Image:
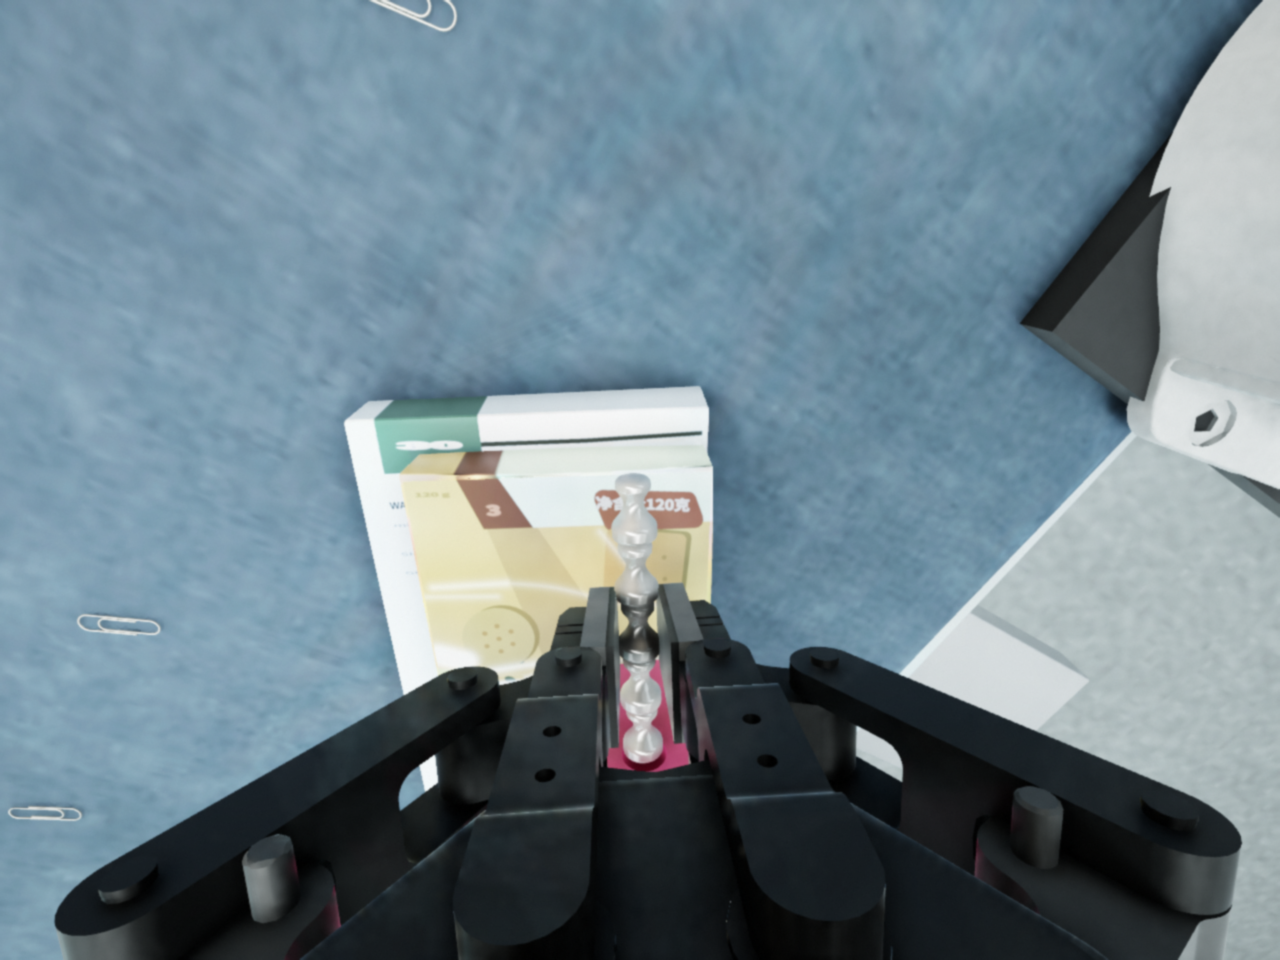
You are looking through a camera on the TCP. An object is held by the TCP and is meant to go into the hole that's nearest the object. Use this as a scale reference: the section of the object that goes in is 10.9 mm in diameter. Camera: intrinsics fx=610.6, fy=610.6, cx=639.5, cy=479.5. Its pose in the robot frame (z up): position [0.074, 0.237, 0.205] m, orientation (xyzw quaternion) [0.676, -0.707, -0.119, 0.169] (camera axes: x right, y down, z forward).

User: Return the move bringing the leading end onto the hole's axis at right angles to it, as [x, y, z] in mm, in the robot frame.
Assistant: [0.0, -0.2, 0.3]
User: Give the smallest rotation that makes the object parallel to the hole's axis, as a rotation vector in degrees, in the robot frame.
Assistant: [0, -4, 0]
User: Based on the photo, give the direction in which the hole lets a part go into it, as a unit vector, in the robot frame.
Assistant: [-1.00, 0.00, 0.00]
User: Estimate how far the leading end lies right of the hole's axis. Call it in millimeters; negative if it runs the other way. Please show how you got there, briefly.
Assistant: Leading end at [643, 749], hole at [644, 752]
Gap along the axis ≈ 0.8 mm
Pushed straight in, it lands at [643, 752]
Its miss has a component of 0.9 px left
Scale that way ≈ 3.63 px/mm
Offset = 0.9 / 3.63 = 0.2 mm
So: -0.2
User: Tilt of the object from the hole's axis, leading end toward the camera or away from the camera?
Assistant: Toward
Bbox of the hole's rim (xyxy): [621, 735, 666, 771]
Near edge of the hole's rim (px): [644, 771]
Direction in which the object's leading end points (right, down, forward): [0.03, 0.94, 0.34]
